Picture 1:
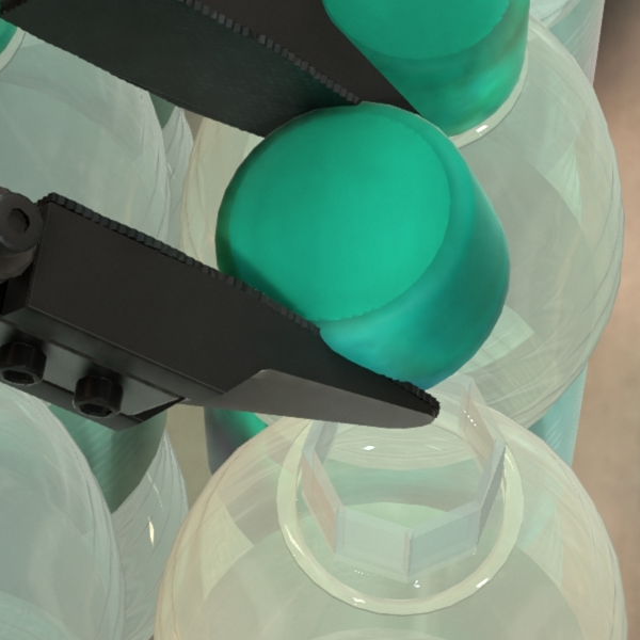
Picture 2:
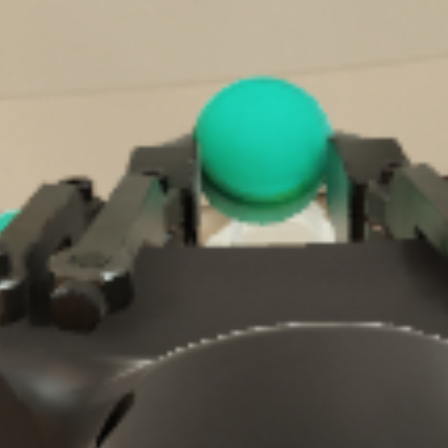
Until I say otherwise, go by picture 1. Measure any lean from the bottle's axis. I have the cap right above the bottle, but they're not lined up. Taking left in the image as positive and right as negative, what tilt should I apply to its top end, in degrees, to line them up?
-17°
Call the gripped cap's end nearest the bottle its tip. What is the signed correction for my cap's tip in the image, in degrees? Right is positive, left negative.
-17°
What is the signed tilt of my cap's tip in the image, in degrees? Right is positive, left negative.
17°
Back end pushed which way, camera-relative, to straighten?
Away from the camera.
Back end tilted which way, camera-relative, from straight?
Toward the camera.
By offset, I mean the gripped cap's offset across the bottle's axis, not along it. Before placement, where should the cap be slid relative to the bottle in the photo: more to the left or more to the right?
It should be slid more to the right.
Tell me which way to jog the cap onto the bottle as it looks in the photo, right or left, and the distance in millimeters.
Right, 4 millimeters
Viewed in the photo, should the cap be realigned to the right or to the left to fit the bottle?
Right
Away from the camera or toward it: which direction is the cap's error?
Away from the camera.
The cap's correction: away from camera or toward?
Toward the camera.
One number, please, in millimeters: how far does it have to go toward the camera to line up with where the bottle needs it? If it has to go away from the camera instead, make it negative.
+4 mm
